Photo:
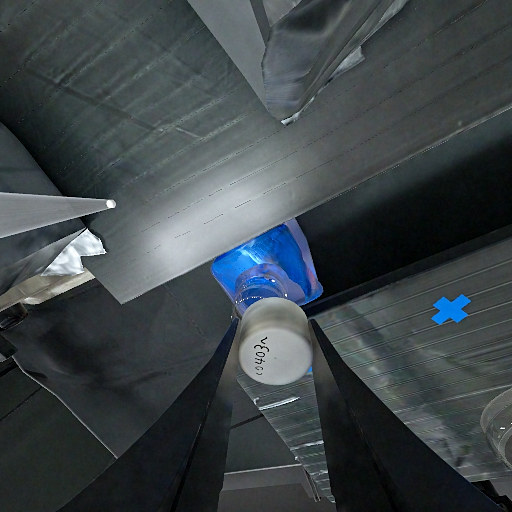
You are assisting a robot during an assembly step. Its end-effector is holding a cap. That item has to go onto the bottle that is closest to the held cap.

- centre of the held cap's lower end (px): x=274, y=326
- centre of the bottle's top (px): x=256, y=318
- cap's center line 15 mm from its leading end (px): x=274, y=343
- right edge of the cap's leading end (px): x=307, y=329
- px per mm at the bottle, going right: 1.6
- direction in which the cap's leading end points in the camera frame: [0.05, -0.35, 0.94]
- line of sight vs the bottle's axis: 37.7 degrees
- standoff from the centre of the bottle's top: 6.9 mm
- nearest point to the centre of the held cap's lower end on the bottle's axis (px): x=254, y=325
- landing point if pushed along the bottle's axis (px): x=274, y=319
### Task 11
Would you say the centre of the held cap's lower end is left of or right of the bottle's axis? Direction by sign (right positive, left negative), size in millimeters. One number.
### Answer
11.7
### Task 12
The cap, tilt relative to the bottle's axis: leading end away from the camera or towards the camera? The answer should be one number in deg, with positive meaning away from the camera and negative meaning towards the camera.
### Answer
2.1
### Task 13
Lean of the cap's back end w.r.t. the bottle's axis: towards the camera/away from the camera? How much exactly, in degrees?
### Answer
2.1 degrees towards
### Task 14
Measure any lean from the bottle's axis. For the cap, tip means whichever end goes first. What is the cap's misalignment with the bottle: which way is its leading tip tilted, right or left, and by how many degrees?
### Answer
Left, 3.2 degrees
